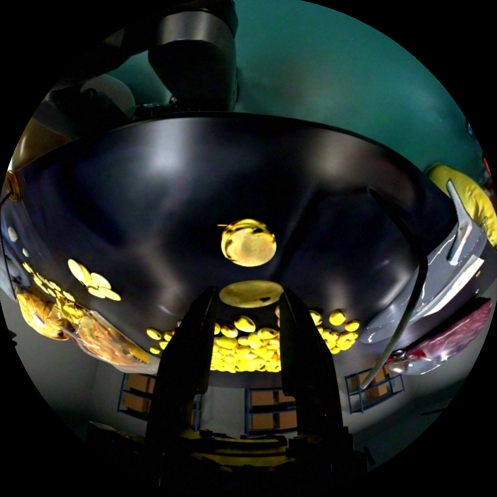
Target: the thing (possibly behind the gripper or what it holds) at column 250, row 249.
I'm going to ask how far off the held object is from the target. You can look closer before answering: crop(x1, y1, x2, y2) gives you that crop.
crop(160, 190, 310, 340)
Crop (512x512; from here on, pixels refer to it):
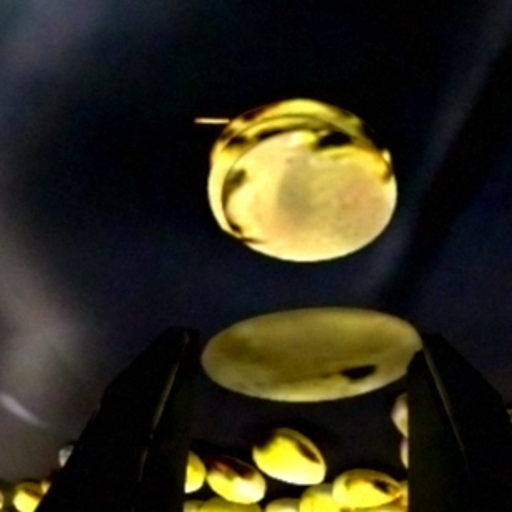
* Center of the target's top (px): (307, 204)
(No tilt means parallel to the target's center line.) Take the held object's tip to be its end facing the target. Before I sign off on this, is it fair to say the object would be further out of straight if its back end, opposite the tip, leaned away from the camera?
Yes
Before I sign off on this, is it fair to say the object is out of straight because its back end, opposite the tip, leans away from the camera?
Yes
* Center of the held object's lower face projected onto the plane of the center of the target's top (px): (309, 203)
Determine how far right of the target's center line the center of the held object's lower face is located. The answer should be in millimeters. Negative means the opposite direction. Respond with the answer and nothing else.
0
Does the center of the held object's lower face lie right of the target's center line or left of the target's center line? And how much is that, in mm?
0 mm
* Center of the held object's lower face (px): (311, 349)
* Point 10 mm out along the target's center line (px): (307, 241)
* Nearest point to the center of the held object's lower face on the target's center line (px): (309, 350)
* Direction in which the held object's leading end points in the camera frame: [-0.06, -0.80, 0.60]
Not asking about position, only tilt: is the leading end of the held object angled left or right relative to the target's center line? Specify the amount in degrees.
Left, 3°
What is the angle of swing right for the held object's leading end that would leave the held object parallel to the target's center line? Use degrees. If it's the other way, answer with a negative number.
3
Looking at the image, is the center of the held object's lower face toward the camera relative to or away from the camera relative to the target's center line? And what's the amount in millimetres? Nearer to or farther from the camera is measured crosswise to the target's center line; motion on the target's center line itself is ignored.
0 mm
